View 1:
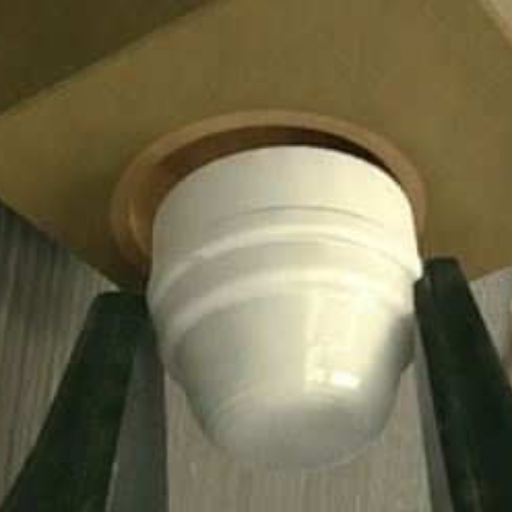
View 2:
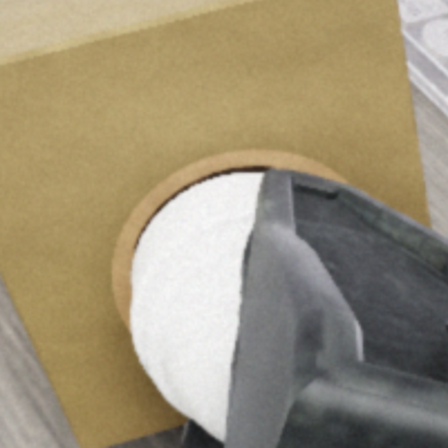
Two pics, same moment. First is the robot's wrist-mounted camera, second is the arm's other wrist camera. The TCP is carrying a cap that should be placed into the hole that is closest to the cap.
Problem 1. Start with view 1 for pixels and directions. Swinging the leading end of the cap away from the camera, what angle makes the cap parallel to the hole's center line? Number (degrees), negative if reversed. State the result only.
1
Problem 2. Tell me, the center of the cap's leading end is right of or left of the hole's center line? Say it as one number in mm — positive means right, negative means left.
2
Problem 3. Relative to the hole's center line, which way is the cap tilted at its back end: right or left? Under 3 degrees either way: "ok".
ok
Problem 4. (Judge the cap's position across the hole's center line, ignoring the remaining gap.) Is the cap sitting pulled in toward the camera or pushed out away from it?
Pulled in toward the camera, 2 mm.
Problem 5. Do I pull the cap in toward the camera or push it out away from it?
Push it out away from the camera, 2 mm.
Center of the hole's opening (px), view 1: (268, 218)
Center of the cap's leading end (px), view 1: (283, 229)
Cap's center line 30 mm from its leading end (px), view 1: (295, 439)
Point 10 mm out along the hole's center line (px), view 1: (270, 279)
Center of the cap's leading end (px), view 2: (245, 272)
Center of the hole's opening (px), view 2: (250, 273)
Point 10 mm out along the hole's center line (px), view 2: (259, 308)
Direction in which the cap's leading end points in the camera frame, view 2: [-0.22, -0.49, 0.84]
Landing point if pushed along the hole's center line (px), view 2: (241, 260)
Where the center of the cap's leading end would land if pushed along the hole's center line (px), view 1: (282, 208)
